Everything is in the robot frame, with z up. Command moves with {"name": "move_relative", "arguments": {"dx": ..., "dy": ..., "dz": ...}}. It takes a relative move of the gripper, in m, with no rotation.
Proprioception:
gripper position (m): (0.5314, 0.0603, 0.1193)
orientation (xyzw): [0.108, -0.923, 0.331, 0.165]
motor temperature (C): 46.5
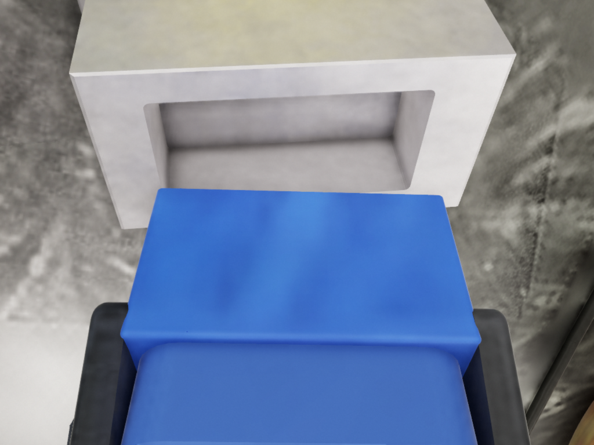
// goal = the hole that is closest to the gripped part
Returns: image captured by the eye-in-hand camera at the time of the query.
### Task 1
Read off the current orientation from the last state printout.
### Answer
[0.108, -0.923, 0.331, 0.165]
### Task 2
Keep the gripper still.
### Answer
{"name": "move_relative", "arguments": {"dx": 0.0000, "dy": 0.0000, "dz": 0.0000}}
